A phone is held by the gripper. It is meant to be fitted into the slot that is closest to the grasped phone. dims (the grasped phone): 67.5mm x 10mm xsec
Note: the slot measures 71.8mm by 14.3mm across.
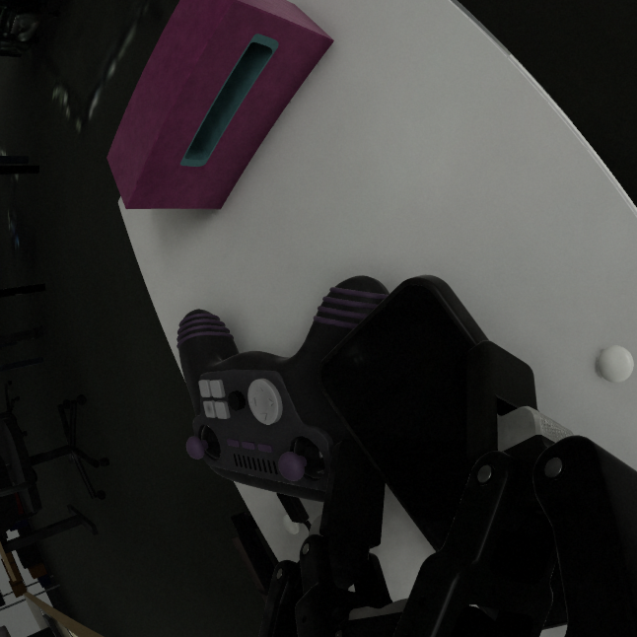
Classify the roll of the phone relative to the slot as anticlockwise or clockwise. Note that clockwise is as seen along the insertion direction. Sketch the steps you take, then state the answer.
Across its leading end, its midline runs from (322, 362) to (416, 272)
Matched to the slot, that would run from (319, 364) to (419, 271)
So it's rolled about 4° anticlockwise
Final answer: Anticlockwise
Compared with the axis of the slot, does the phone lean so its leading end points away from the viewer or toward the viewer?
Toward
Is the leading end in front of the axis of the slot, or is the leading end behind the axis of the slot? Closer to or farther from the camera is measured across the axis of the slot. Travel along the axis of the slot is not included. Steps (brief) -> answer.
Leading end at (364, 322), slot at (226, 104)
Gap along the axis ≈ 136.2 mm
Pushed straight in, it lands at (215, 98)
Its miss has a component of 11.5 px toward the viewer
Scale that way ≈ 1.44 px/mm
Offset = 11.5 / 1.44 = 8.0 mm
Final answer: In front
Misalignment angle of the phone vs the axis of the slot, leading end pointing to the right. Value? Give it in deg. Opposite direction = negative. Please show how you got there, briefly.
Leading end at (364, 322)
50 mm back along its center line: (447, 439)
If it were straight, that would be at (445, 442)
The difference has a component of 2.6 px to the right
At about 2.96 px/mm, that's 2.6 / 2.96 = 0.9 mm
Its tail end leans asin(0.9 / 50) = 1° that way, so its leading end points to the left
Final answer: -1
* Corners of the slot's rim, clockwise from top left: (252, 41), (275, 49), (206, 160), (183, 158)
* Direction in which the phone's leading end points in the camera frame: [-0.57, -0.81, 0.11]
